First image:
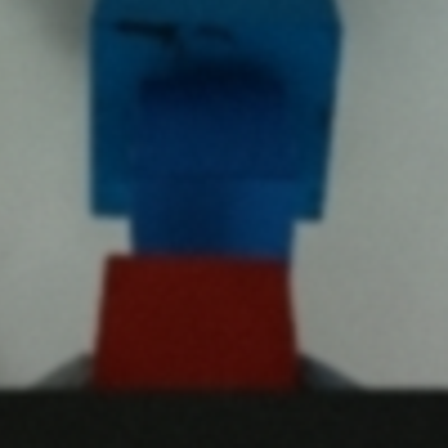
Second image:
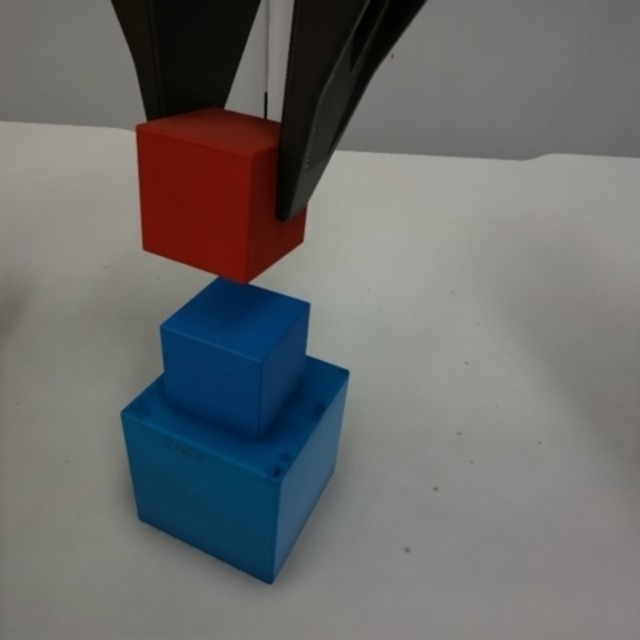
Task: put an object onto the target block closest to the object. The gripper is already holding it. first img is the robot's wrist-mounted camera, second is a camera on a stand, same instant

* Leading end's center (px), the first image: [192, 328]
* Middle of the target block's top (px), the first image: [212, 242]
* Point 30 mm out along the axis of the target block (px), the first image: [213, 394]
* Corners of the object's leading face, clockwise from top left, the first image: [105, 250], [287, 256], [273, 401], [101, 396]
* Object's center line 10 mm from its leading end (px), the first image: [191, 380]
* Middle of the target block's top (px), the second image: [238, 312]
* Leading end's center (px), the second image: [227, 246]
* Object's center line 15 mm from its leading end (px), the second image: [229, 187]
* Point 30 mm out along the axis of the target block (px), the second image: [238, 206]
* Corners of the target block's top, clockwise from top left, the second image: [157, 324], [219, 273], [312, 301], [261, 361]
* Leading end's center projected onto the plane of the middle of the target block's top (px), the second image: [228, 308]
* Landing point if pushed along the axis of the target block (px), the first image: [193, 241]

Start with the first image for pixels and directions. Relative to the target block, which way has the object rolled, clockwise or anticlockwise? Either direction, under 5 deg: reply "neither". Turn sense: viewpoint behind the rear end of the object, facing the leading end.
neither

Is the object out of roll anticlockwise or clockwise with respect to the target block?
Clockwise

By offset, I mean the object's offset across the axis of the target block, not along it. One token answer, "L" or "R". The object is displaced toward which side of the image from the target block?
L

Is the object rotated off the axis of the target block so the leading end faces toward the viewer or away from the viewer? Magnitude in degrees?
Away, 3.5 deg

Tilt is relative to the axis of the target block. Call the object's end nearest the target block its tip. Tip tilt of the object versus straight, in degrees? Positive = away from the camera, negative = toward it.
+3.5°

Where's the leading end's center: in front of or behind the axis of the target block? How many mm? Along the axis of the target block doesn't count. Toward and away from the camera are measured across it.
0 mm

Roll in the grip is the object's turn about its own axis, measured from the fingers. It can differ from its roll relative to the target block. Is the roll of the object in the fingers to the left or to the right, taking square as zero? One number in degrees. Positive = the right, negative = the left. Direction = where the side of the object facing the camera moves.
1.7

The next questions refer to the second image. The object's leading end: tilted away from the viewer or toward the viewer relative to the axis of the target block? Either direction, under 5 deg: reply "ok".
ok

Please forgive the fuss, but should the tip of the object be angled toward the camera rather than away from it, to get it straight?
No
